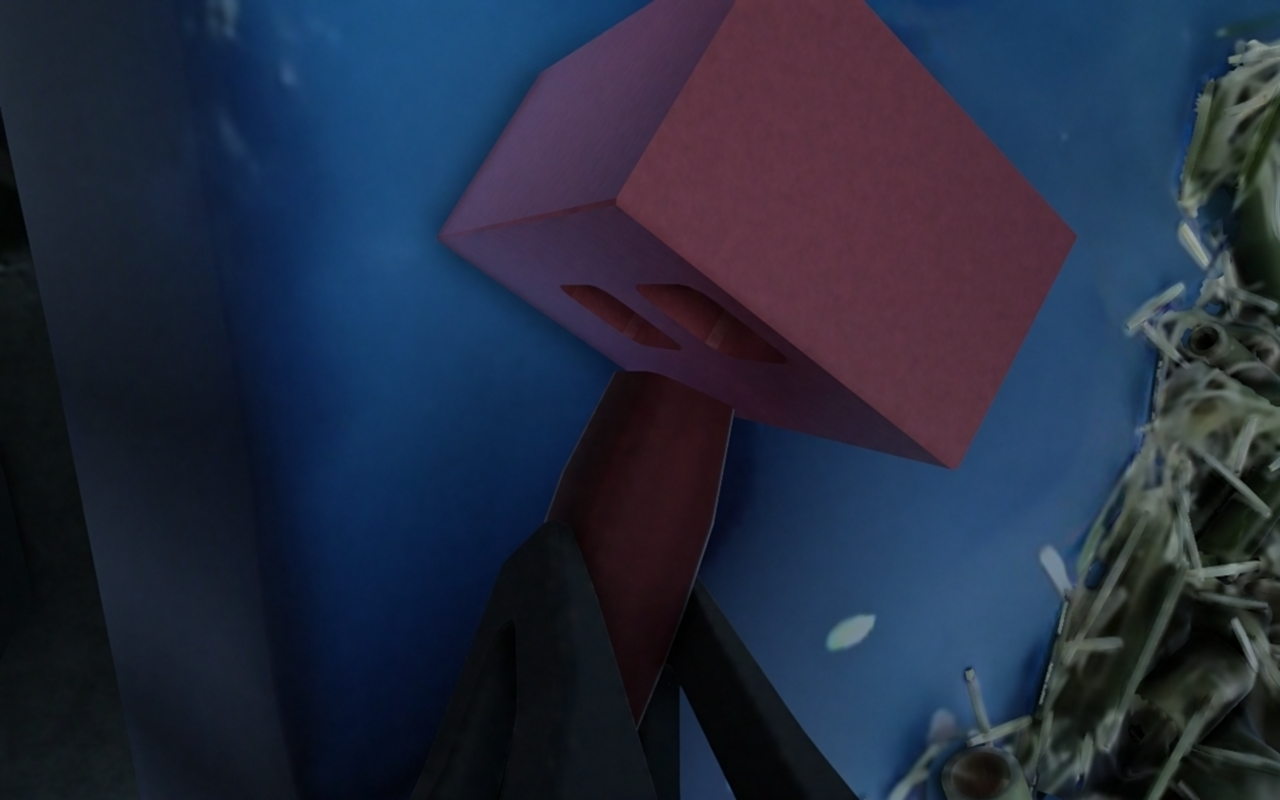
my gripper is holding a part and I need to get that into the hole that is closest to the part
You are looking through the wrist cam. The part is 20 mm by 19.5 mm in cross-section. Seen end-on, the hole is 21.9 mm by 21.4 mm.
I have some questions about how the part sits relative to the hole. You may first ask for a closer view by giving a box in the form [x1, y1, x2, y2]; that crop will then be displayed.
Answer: [420, 220, 920, 720]
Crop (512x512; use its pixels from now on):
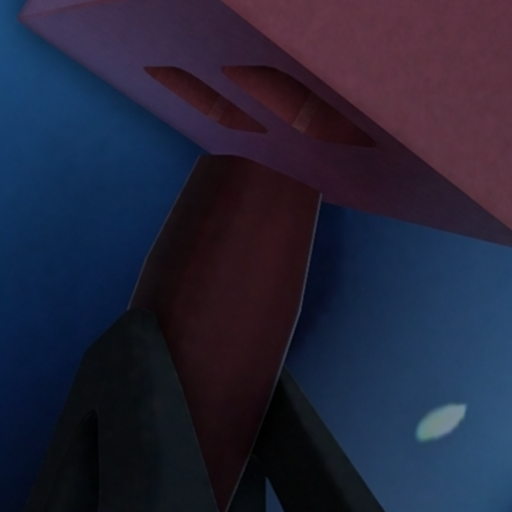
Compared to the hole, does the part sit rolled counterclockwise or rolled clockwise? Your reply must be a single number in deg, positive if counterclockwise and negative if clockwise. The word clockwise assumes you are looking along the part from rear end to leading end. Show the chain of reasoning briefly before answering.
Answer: Across its leading end, its midline runs from (214, 154) to (302, 193)
Matched to the hole, that would run from (215, 154) to (301, 193)
So it's rolled about 0°
Final answer: 0
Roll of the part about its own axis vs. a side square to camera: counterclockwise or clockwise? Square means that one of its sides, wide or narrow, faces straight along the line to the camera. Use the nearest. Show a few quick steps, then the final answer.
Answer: Across its leading end, its midline runs from (214, 154) to (302, 193)
Square to the camera, that would run from (208, 156) to (311, 192)
So it's rolled about 29° clockwise
Final answer: Clockwise
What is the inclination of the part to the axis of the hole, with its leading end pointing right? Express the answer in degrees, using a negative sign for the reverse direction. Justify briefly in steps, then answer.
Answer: Leading end at (259, 174)
20 mm back along its center line: (215, 301)
If it were straight, that would be at (192, 290)
The difference has a component of 25.0 px right
At about 6.8 px/mm, that's 25.0 / 6.8 = 3.7 mm
Its rear end leans asin(3.7 / 20) = 11° that way, so its leading end points left
Final answer: -11
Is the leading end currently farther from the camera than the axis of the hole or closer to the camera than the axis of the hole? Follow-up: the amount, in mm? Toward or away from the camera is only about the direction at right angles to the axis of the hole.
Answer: 2.4 mm farther
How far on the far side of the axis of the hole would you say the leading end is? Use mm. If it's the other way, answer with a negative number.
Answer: 2.4
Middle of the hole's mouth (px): (296, 106)
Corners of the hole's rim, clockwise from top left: (211, 65), (279, 65), (388, 150), (310, 139)
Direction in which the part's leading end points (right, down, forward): [0.33, -0.93, 0.14]
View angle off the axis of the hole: 76 degrees
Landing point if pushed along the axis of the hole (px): (296, 110)
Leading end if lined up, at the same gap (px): (259, 171)
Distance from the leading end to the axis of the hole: 2.4 mm
